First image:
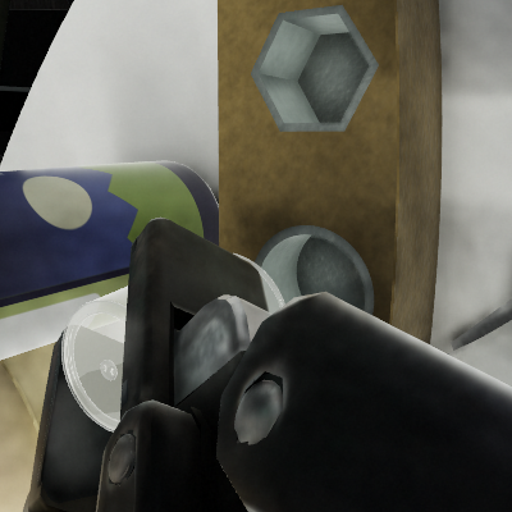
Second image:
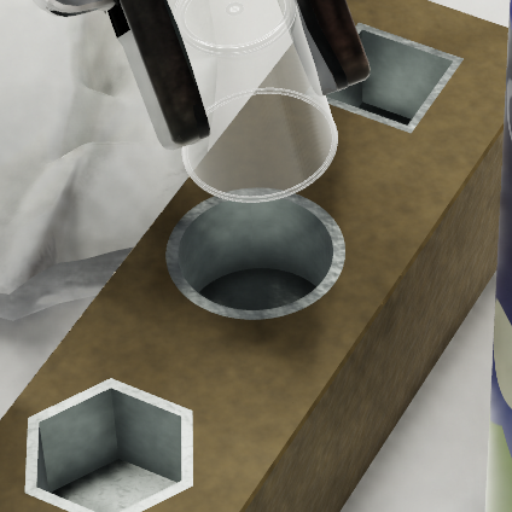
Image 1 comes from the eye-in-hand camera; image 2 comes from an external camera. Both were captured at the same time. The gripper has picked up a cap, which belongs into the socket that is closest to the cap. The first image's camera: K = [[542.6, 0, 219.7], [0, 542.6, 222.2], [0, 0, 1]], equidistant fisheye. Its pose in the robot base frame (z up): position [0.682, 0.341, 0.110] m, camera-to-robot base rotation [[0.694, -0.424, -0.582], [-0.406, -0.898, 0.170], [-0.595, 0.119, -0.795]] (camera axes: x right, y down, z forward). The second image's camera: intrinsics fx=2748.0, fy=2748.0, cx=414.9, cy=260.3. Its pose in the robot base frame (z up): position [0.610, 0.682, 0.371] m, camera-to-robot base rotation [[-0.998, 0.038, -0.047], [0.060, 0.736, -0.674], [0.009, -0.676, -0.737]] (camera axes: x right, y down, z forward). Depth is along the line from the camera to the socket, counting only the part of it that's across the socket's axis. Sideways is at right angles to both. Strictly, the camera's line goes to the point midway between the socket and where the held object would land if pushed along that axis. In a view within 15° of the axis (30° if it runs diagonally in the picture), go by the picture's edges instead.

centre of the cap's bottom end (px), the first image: [225, 321]
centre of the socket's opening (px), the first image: [308, 294]
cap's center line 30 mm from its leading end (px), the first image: [121, 365]
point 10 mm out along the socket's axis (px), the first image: [288, 304]
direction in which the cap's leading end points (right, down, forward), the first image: [0.53, -0.07, 0.85]
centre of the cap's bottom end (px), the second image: [260, 146]
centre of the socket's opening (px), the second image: [255, 252]
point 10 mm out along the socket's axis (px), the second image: [253, 214]
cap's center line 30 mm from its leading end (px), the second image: [236, 21]
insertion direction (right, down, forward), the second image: [-0.01, 0.68, 0.74]
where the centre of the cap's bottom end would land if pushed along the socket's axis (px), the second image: [265, 261]
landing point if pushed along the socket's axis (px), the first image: [299, 288]
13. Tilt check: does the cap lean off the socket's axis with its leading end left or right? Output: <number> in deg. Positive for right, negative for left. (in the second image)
6
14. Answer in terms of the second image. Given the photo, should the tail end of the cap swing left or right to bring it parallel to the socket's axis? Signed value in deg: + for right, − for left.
6
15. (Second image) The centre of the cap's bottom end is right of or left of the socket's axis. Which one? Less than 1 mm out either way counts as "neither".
right
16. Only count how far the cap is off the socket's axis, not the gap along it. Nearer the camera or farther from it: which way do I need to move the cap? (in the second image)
Farther from it.
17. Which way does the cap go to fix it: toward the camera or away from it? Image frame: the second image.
Away from the camera, 2 mm.
